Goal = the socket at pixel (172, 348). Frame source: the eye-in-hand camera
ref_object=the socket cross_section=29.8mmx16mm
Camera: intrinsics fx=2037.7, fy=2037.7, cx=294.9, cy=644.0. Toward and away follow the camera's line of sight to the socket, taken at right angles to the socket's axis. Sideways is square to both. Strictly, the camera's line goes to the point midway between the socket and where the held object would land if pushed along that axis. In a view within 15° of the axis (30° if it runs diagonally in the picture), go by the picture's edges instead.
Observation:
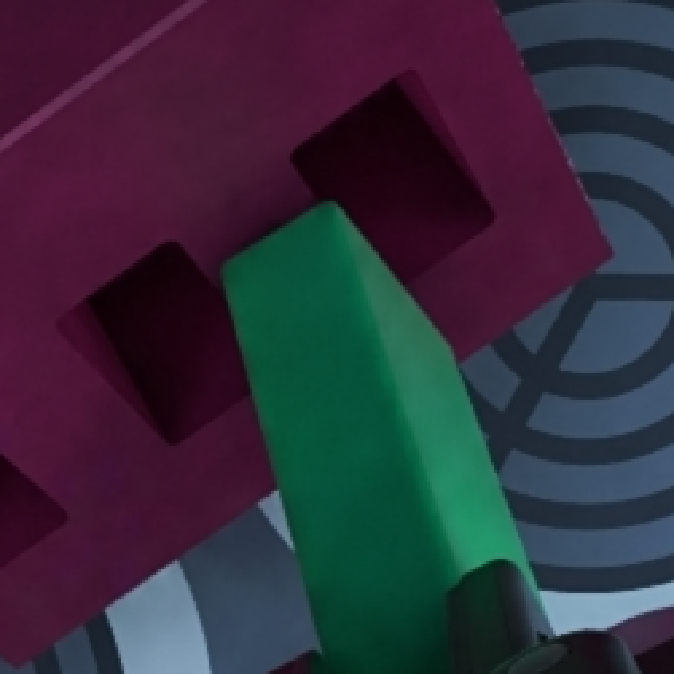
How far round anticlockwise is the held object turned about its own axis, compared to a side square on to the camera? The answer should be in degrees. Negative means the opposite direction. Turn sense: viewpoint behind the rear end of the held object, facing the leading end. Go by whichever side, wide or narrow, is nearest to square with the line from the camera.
17

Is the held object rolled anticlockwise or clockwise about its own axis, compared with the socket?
anticlockwise

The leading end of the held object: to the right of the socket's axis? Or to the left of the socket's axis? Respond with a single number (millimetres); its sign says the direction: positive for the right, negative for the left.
18

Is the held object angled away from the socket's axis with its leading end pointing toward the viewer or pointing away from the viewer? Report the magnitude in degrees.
away, 9 deg

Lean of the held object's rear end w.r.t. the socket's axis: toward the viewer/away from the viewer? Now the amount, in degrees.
toward, 9 deg

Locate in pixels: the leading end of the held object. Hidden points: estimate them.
(337, 305)

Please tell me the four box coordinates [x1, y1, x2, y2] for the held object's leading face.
[213, 191, 452, 407]

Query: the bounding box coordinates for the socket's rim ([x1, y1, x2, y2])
[50, 235, 282, 448]

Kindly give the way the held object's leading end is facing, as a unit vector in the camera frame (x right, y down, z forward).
[-0.20, -0.76, 0.61]

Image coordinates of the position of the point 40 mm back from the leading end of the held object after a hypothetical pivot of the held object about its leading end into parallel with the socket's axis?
(511, 568)

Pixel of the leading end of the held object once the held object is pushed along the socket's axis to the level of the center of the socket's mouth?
(313, 268)
